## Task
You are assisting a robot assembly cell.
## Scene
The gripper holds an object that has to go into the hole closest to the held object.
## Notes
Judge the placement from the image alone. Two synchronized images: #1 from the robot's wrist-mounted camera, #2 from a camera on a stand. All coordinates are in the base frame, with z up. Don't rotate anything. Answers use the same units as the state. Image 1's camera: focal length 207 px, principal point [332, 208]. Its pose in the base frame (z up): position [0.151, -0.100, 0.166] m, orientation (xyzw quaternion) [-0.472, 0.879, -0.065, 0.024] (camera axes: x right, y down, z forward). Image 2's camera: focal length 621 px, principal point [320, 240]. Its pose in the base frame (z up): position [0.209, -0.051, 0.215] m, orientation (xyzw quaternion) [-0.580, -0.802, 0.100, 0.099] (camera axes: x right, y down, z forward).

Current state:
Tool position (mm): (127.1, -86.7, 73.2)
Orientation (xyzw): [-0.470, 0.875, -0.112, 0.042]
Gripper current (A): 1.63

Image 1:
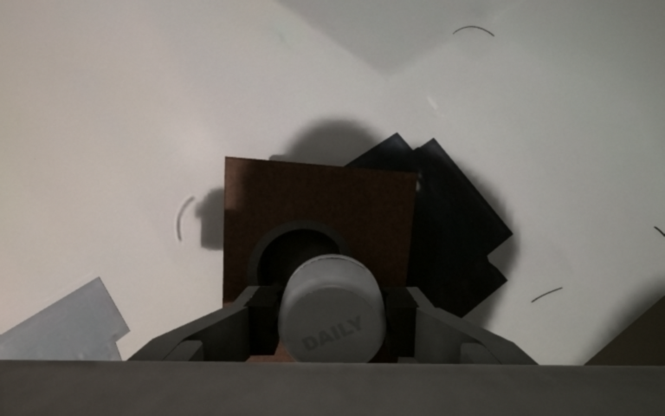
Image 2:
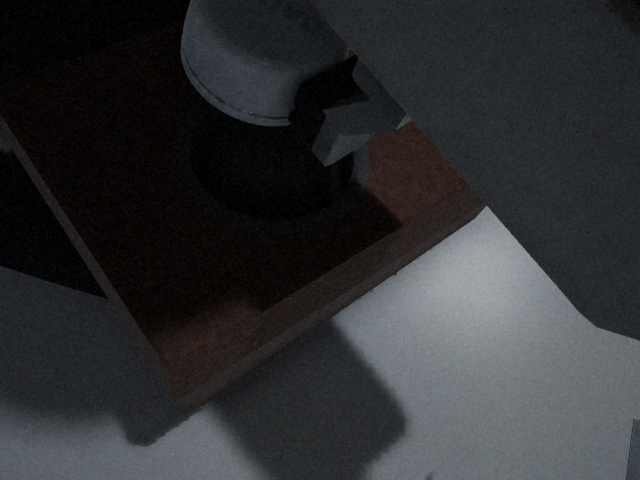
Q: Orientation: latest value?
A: [-0.470, 0.875, -0.112, 0.042]

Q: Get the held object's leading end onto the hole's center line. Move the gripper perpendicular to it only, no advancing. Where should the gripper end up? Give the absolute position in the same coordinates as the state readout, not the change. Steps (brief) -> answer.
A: Now at (127.1, -86.7, 73.2)
Move by (8.5, 8.3, 2.6)
x: 127.1 + 8.5 = 135.6
y: -86.7 + 8.3 = -78.4
z: 73.2 + 2.6 = 75.8
So: (135.6, -78.4, 75.8)

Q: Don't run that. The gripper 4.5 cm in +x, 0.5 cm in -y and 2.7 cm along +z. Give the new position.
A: (172.1, -91.7, 100.2)
